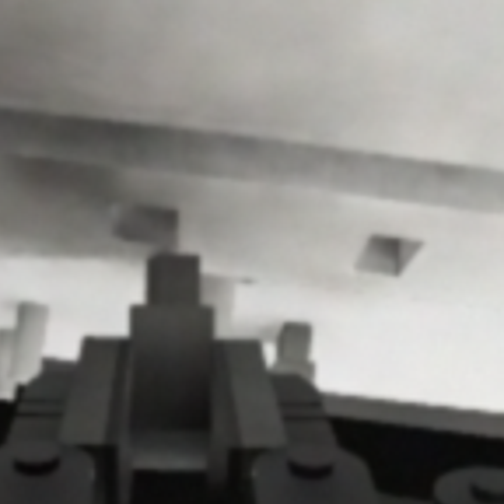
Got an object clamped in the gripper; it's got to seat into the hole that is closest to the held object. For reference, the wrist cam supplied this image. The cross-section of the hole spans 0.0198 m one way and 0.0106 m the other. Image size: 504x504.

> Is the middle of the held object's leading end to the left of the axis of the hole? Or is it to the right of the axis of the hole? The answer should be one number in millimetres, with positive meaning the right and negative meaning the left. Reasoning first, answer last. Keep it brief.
Leading end at (172, 277), hole at (142, 226)
Gap along the axis ≈ 7.3 mm
Pushed straight in, it lands at (178, 230)
Its miss has a component of 36.0 px to the right
Scale that way ≈ 6.65 px/mm
Offset = 36.0 / 6.65 = 5.4 mm
Answer: +5.4
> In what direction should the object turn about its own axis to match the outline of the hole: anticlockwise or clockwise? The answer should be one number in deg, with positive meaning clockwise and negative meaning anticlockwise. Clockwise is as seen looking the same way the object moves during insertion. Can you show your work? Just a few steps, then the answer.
Across its leading end, its midline runs from (146, 277) to (198, 277)
Matched to the hole, that would run from (146, 276) to (198, 277)
So it's rolled about 0°
Answer: 0
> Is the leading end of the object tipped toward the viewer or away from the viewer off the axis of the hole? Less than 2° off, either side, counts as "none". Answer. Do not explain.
Away
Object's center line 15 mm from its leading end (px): (170, 372)
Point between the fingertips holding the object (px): (170, 423)
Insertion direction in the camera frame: [0.13, -0.96, 0.23]
